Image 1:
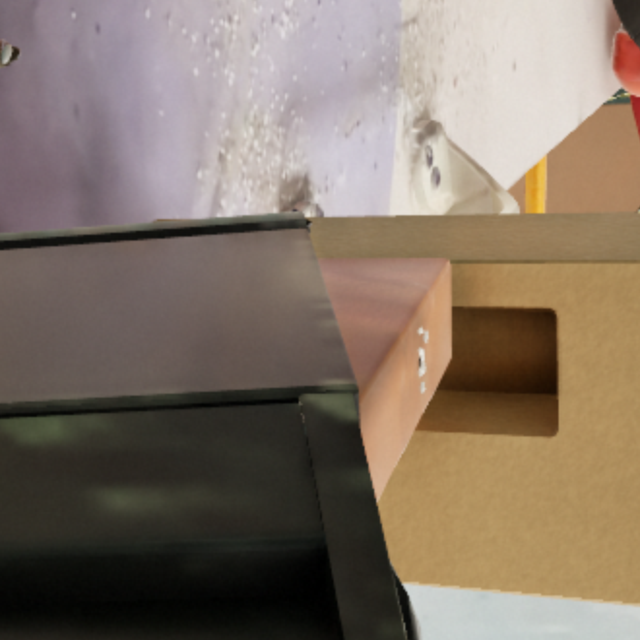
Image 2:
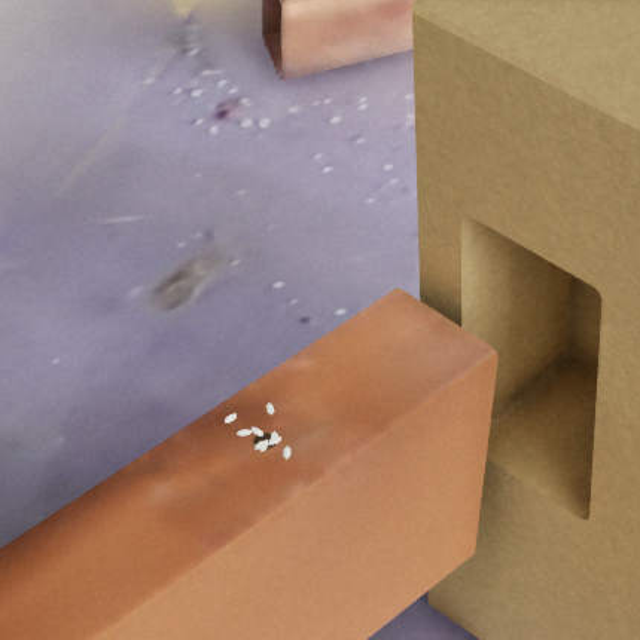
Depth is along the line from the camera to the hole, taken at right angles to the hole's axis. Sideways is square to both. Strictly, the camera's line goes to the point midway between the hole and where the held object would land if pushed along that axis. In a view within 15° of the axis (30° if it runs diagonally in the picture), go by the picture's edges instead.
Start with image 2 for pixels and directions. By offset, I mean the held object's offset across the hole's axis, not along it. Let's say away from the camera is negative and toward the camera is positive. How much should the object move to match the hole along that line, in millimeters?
+19 mm
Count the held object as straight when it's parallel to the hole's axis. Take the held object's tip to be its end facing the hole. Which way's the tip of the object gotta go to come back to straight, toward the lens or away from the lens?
Toward
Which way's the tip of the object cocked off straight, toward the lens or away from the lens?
Away
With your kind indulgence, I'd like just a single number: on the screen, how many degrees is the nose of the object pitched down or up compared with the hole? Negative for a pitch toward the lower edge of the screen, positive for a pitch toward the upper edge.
-4°
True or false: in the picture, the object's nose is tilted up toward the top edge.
False
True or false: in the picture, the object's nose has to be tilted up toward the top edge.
True
